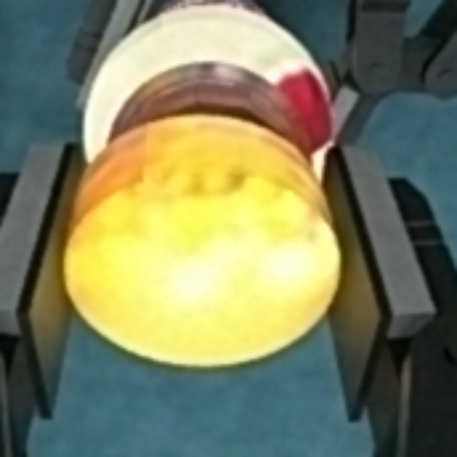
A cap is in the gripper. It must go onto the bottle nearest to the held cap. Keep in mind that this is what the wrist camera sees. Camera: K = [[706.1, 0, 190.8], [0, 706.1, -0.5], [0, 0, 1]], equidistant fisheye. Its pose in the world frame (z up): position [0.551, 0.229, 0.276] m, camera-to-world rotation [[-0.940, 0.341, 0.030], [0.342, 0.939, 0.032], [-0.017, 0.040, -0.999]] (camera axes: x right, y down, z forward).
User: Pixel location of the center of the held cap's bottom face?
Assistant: [198, 214]
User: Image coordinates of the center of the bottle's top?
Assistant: [209, 192]
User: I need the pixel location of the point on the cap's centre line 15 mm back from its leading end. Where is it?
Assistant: [199, 280]
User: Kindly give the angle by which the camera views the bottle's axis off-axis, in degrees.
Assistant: 18°
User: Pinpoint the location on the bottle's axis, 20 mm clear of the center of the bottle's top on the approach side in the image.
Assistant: [210, 236]
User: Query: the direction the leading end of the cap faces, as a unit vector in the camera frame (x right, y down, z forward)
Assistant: [0.00, -0.35, 0.94]
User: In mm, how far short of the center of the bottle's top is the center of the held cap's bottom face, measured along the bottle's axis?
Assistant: 5.6 mm
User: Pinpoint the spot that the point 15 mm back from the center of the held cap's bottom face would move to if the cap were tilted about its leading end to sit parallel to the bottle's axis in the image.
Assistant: [197, 251]
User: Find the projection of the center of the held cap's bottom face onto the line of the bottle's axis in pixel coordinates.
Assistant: [209, 202]
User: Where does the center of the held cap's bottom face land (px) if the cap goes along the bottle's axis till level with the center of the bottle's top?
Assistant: [198, 203]
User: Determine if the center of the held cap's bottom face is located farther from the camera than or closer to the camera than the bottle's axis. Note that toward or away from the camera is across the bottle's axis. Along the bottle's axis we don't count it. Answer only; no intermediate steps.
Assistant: Farther
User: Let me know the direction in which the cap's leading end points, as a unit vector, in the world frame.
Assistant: [-0.10, -0.30, -0.95]
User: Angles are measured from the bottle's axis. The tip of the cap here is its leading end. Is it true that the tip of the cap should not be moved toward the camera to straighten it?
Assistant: Yes
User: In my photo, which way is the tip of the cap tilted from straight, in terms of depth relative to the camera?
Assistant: Toward the camera
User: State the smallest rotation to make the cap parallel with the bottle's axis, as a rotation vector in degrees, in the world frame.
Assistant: [18, -6, 0]
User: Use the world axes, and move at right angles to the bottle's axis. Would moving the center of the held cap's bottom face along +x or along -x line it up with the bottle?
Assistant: -x
